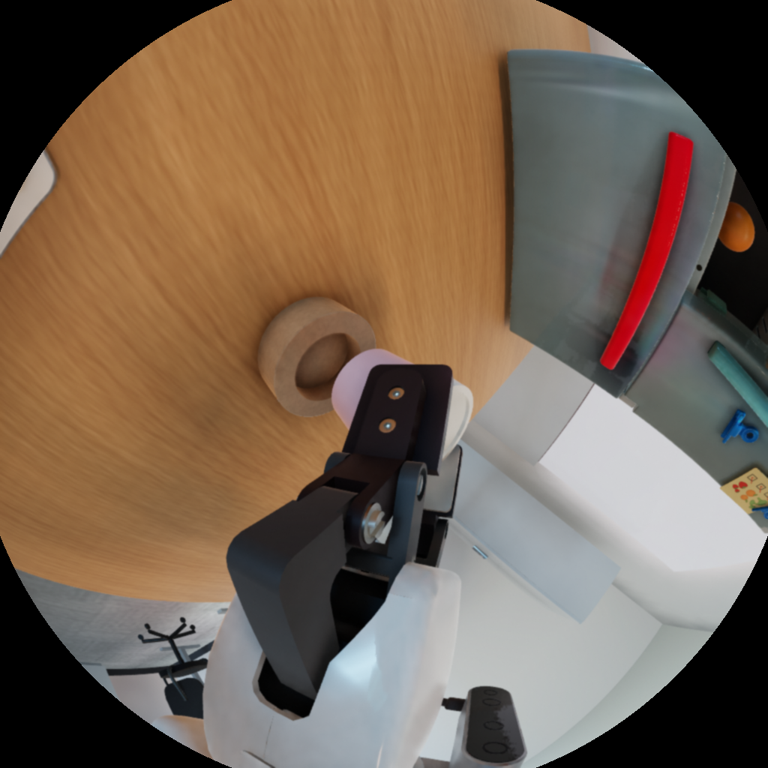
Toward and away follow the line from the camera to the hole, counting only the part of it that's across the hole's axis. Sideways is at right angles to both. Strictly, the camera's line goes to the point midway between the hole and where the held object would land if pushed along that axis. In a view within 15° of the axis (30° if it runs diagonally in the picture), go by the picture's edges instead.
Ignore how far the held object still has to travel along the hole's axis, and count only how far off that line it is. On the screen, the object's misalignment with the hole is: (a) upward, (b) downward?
(a) upward
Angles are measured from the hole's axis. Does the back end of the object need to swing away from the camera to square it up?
Yes
